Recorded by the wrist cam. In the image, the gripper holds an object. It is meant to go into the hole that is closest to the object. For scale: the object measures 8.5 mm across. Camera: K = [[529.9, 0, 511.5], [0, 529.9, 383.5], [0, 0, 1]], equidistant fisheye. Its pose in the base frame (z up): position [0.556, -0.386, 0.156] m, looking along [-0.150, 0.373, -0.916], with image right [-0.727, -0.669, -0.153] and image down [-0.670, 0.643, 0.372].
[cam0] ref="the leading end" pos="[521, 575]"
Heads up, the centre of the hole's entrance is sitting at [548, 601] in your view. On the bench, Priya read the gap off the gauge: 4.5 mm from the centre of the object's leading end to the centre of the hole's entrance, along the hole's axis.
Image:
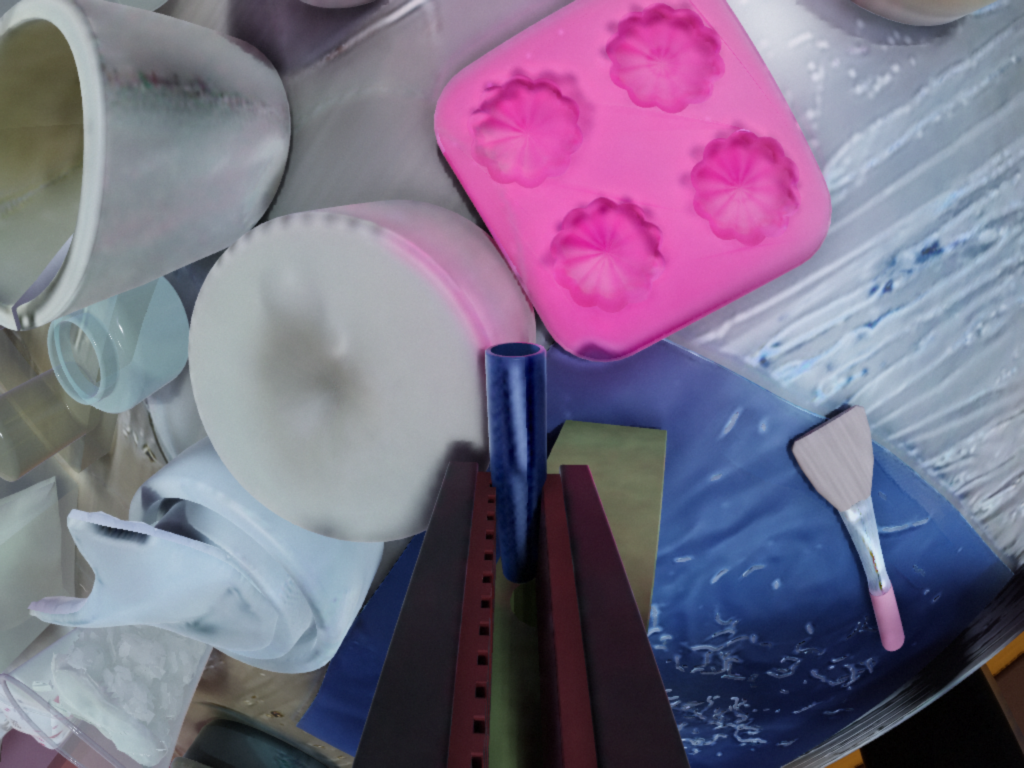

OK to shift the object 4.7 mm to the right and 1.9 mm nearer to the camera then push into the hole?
No. Swing the object's rear end 3° nearer to the camera, pivoting on its leading end. Then make that move, and push it straight in.

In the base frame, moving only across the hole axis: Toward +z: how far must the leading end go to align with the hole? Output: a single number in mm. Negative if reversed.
1.3

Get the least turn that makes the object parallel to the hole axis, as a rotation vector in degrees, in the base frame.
[-2, -2, -1]

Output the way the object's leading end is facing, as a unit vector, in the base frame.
[-0.70, 0.71, 0.05]

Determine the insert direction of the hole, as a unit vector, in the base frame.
[-0.69, 0.72, 0.00]

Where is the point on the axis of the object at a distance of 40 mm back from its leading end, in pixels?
[515, 350]

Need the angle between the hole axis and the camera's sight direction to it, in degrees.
45°

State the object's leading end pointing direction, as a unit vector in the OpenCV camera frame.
[0.03, 0.94, 0.33]

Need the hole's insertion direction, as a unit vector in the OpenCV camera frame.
[0.02, 0.93, 0.37]

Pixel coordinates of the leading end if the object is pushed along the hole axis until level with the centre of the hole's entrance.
[521, 593]

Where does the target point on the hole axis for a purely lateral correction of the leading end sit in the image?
[548, 583]

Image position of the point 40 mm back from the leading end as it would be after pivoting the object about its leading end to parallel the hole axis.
[518, 354]
